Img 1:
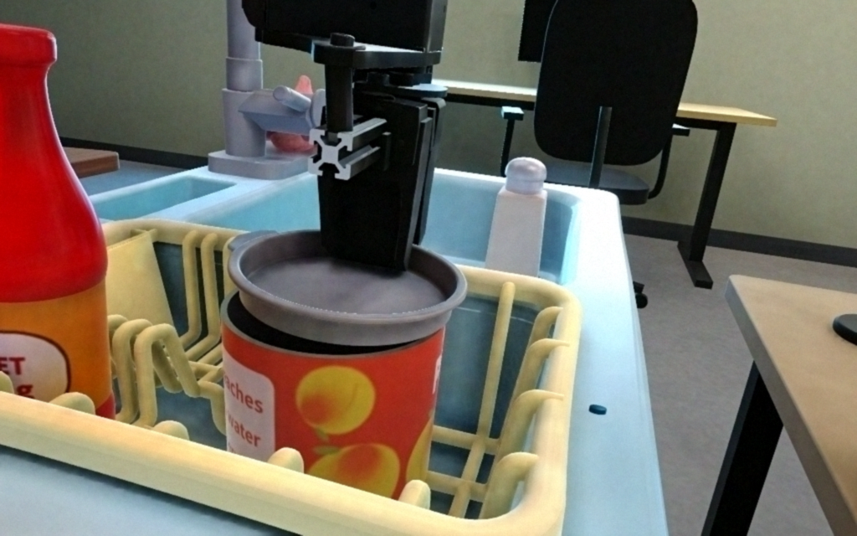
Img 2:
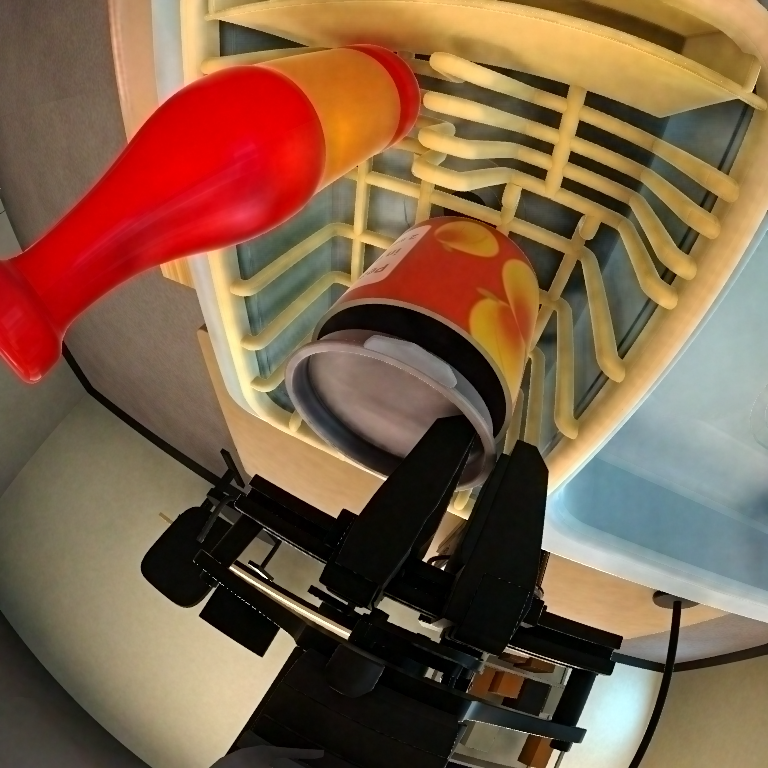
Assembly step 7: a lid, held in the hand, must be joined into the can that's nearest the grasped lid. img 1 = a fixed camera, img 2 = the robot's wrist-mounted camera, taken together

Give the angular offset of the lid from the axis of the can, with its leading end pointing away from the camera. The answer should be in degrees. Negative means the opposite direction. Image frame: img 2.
-3.5
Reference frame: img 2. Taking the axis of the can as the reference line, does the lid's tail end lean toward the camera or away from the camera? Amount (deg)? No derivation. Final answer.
3.5° away
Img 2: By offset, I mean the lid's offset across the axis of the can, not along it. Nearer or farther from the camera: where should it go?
nearer
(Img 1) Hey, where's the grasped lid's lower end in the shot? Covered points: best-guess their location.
[348, 295]
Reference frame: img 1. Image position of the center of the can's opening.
[336, 305]
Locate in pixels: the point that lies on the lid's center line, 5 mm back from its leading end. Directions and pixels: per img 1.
[350, 278]
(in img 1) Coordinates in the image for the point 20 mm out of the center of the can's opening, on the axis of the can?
[339, 239]
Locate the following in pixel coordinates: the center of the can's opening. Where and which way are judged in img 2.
[404, 390]
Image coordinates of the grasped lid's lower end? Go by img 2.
[395, 407]
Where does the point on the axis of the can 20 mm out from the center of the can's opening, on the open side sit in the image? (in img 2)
[374, 443]
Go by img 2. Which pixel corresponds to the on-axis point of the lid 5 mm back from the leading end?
[387, 420]
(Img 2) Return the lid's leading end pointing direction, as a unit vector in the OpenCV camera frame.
[0.43, -0.72, 0.55]
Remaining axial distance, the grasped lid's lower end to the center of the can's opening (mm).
4.2 mm
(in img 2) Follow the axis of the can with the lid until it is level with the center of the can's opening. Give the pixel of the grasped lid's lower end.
[401, 397]
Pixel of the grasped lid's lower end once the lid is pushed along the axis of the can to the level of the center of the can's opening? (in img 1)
[348, 308]
